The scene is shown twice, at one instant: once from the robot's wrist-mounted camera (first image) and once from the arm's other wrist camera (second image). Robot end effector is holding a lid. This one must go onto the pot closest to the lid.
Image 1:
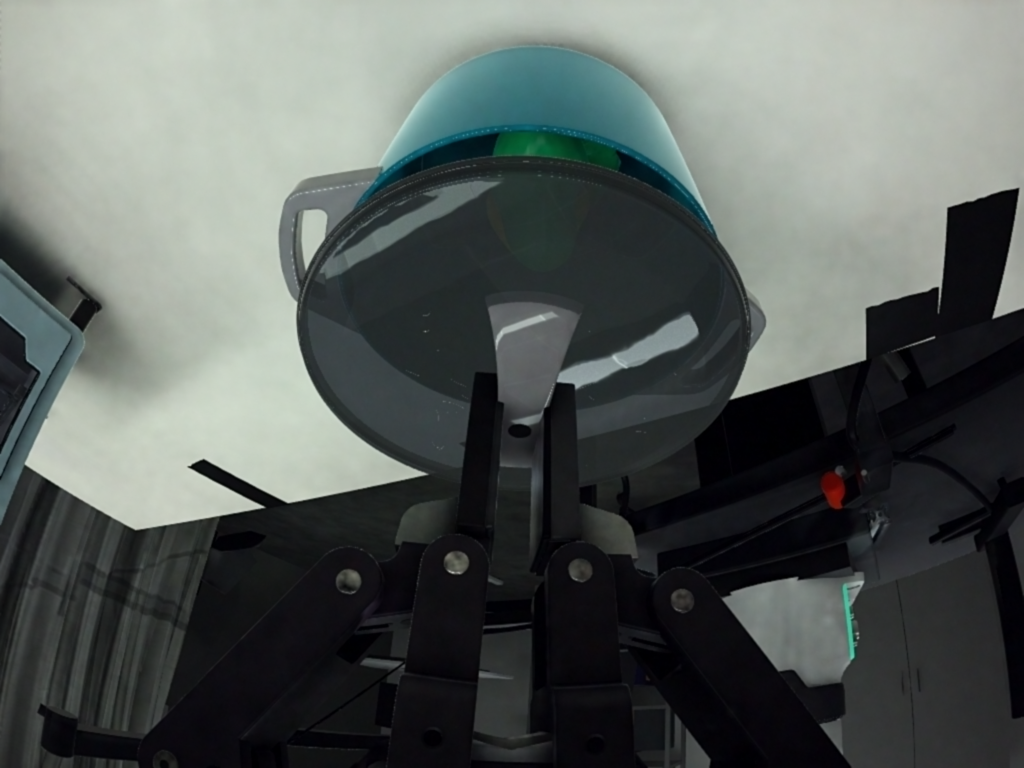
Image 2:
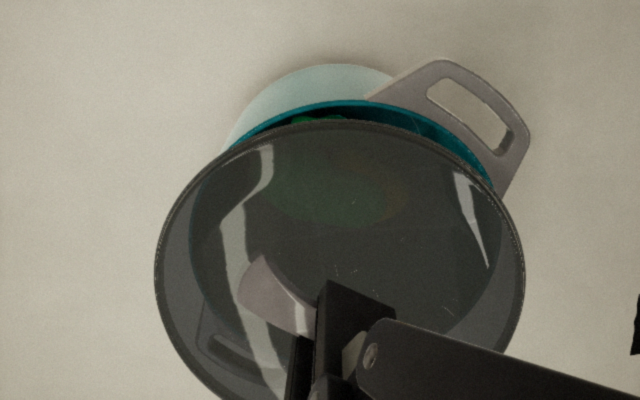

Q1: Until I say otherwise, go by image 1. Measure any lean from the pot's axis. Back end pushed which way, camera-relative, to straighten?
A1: Away from the camera.

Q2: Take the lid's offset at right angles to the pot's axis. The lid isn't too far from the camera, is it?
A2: No, it isn't.

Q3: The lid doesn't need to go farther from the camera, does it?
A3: Yes, it does.
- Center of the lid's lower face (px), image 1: [522, 366]
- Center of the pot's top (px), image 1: [528, 307]
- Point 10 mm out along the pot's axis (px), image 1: [526, 332]
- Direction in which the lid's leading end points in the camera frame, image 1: [0.04, -0.76, 0.64]
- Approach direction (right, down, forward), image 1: [0.07, -0.81, 0.59]
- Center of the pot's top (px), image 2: [345, 254]
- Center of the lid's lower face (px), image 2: [336, 296]
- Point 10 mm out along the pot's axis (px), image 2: [347, 270]
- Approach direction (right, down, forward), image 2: [-0.02, -0.44, 0.90]
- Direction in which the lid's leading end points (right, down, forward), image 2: [0.04, -0.40, 0.92]
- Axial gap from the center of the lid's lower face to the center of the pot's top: 25 mm
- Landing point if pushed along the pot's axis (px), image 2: [333, 251]
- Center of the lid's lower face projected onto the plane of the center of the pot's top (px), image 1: [527, 295]

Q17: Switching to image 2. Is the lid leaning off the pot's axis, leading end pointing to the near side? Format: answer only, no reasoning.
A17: No

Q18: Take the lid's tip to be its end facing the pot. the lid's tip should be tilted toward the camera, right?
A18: yes
